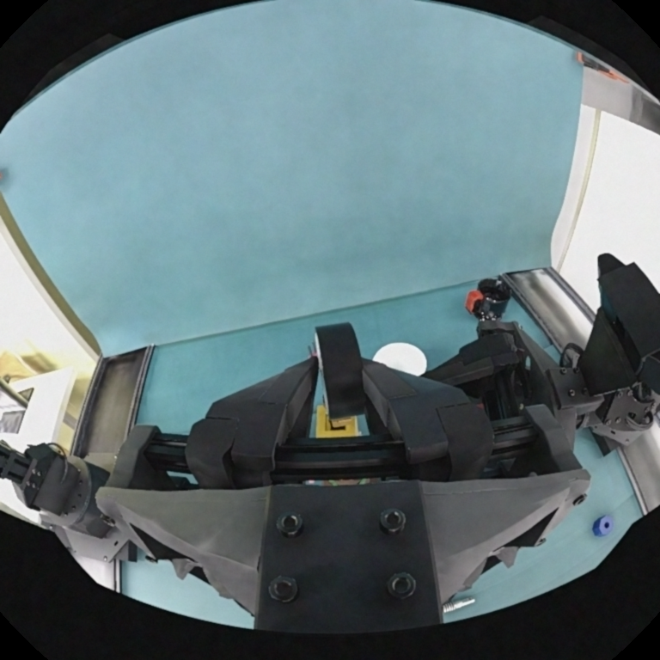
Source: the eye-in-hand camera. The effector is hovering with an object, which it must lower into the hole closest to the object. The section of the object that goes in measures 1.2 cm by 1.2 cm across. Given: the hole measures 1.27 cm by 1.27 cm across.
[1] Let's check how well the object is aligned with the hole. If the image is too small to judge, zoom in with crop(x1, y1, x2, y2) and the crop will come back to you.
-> crop(290, 360, 390, 460)
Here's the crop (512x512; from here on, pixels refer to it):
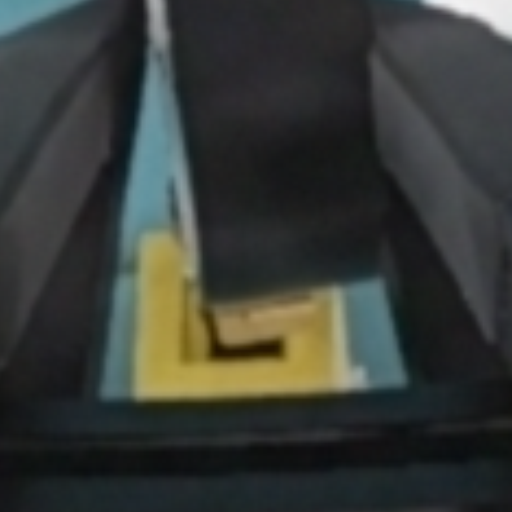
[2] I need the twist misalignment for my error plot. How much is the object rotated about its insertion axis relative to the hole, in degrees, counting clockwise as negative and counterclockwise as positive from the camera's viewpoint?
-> 11°
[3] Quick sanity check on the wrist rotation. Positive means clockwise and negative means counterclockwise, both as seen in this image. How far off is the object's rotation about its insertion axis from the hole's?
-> -11°
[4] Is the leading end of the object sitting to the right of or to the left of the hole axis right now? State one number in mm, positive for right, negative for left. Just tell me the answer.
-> 3.4
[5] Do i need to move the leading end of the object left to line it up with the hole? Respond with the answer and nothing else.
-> yes
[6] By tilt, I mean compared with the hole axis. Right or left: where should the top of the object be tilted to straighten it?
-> left
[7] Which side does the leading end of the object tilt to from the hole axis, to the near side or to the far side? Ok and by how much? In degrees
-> near side, 4°
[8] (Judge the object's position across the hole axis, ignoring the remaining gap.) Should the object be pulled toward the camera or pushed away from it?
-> pushed
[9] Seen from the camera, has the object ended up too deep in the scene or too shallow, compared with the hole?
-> Too shallow
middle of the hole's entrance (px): [235, 314]
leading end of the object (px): [260, 306]
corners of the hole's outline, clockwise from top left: [187, 273], [284, 268], [284, 357], [185, 361]
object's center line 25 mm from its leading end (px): [255, 197]
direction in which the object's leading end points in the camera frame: [0.05, 0.74, 0.67]
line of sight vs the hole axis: 26°
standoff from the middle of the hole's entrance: 5.3 mm
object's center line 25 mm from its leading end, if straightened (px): [239, 212]
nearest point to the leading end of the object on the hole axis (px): [230, 297]
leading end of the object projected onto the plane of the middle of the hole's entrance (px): [264, 323]
